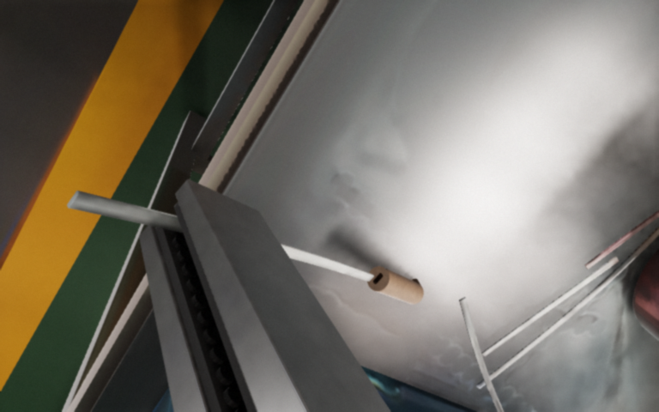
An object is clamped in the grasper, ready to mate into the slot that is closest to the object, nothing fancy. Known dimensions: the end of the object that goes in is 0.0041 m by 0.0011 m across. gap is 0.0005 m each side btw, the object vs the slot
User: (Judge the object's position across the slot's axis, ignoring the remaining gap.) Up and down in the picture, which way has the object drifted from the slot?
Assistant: Down

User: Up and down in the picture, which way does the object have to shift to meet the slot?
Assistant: Up

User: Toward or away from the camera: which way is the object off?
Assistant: Away from the camera

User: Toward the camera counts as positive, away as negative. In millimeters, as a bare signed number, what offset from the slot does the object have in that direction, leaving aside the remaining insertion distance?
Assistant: -1.6

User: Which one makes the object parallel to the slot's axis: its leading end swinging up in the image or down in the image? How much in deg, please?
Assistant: down, 3 degrees

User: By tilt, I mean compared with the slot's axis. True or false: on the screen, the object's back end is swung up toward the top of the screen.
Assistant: False

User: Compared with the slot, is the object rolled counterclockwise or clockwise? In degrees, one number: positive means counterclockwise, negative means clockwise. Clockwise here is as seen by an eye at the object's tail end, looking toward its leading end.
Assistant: -1

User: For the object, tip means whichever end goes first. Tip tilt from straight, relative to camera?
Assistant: 6° away from the camera.

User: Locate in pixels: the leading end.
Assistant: (370, 278)

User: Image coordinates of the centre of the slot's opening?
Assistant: (378, 278)

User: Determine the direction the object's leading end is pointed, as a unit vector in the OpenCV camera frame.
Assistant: [0.49, 0.25, 0.83]

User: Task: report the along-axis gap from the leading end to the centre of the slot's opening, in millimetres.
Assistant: 2.6 mm

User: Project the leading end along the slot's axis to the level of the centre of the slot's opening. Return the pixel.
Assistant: (373, 279)

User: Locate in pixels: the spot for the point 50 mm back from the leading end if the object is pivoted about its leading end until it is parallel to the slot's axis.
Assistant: (294, 247)

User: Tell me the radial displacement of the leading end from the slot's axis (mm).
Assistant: 1.8 mm
